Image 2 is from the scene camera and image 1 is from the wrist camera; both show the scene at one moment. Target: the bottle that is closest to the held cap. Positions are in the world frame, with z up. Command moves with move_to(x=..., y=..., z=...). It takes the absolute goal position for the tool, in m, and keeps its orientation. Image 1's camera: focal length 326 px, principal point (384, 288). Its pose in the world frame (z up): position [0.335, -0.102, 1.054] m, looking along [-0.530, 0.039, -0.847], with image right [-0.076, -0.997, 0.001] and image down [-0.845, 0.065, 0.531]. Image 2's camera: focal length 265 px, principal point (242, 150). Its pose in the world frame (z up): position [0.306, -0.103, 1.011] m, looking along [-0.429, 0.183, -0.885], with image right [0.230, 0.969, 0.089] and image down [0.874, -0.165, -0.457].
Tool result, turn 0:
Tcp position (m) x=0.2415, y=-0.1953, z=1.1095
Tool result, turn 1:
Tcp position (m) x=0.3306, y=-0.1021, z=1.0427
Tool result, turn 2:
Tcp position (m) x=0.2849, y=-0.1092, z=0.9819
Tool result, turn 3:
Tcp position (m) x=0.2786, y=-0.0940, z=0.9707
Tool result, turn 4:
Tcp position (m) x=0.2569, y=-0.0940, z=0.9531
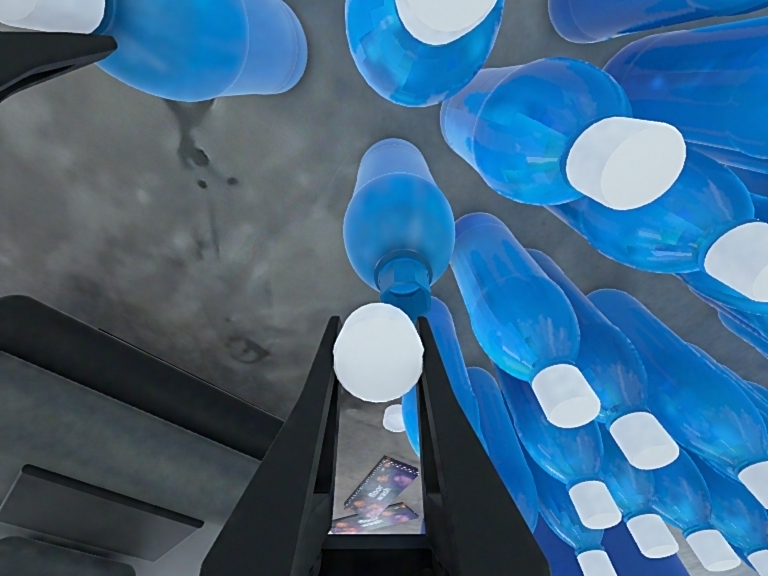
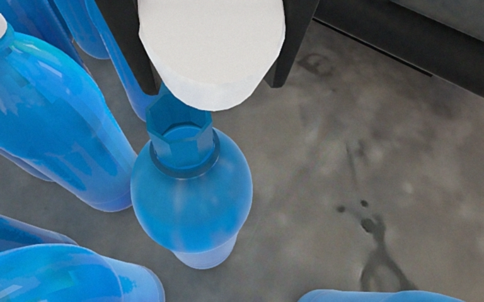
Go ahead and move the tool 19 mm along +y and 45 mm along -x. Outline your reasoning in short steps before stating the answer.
Now at x=0.2569, y=-0.0940, z=0.9531
Move by x=-0.0450, y=0.0190, z=0.0000
x: 0.2569 - 0.0450 = 0.2119
y: -0.0940 + 0.0190 = -0.0750
z: 0.9531 + 0.0000 = 0.9531
So: move_to(x=0.2119, y=-0.0750, z=0.9531)
